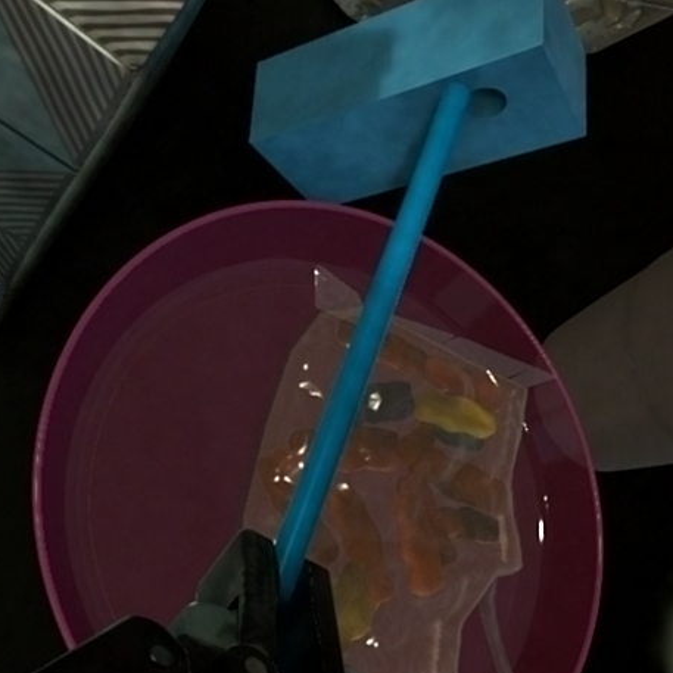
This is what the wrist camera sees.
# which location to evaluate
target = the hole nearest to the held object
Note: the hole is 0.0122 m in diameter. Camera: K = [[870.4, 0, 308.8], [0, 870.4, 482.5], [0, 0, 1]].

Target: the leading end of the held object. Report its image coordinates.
[458, 91]
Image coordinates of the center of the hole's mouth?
[484, 103]
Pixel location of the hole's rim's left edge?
[461, 104]
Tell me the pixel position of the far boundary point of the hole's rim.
[483, 117]
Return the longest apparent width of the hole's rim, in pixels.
45
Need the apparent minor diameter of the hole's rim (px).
30
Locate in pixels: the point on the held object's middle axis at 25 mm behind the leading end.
[431, 165]
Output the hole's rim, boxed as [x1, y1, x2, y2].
[461, 87, 506, 117]
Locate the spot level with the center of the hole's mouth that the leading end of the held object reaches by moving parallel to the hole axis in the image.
[458, 81]
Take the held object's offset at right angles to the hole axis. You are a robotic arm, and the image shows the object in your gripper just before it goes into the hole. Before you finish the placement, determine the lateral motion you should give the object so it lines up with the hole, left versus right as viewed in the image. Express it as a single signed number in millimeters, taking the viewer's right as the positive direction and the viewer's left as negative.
+7 mm
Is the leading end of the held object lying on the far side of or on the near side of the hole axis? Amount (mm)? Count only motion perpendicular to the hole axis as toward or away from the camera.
9 mm to the near side
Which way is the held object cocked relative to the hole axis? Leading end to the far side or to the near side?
far side
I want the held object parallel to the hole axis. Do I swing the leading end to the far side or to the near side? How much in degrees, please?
6° to the near side
